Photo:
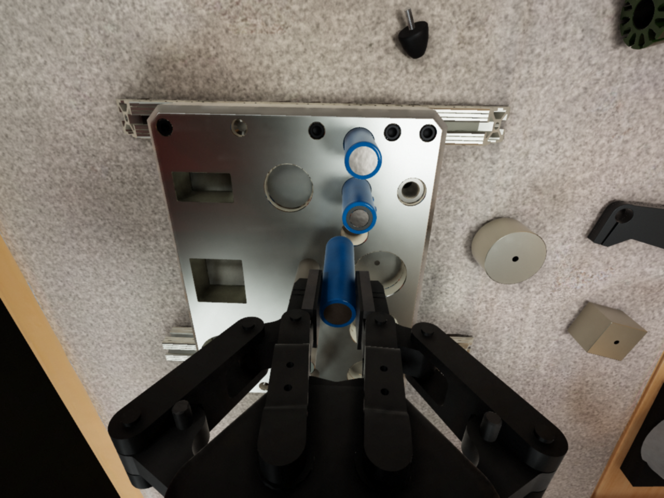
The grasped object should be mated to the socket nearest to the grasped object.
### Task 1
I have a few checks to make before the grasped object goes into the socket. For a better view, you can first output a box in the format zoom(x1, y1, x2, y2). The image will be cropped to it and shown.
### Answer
zoom(290, 200, 400, 310)
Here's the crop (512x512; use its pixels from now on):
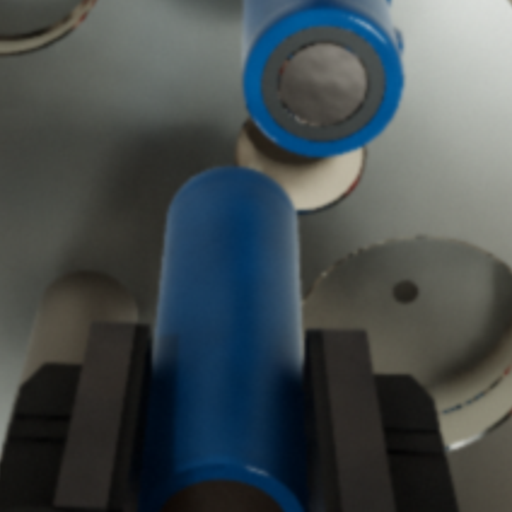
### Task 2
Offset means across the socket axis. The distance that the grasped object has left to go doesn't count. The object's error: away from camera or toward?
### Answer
Away from the camera.
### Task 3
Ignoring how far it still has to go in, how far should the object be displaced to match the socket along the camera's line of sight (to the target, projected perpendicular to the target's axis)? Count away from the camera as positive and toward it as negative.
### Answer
-2.5 mm
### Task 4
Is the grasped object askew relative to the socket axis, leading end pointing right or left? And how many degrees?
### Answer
1 degree right
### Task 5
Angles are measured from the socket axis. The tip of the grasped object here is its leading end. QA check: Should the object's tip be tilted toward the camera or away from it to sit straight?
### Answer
The tip should be tilted 4° away from the camera.
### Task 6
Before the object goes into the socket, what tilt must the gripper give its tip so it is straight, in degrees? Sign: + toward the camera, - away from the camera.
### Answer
-4°
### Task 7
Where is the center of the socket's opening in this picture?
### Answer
(300, 154)
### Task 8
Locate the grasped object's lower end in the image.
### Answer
(232, 220)
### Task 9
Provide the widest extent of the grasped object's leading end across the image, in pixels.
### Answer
130
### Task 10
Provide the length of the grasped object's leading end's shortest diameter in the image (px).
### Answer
112
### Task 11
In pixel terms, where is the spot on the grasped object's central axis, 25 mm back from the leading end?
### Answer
(228, 321)
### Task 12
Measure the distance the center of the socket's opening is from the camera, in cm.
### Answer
23.0 cm
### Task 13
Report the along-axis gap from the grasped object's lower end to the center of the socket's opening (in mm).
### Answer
16.1
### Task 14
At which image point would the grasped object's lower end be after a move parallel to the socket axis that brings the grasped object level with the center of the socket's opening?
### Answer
(232, 172)
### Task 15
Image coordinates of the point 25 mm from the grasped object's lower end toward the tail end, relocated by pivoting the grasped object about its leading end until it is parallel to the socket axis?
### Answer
(230, 308)
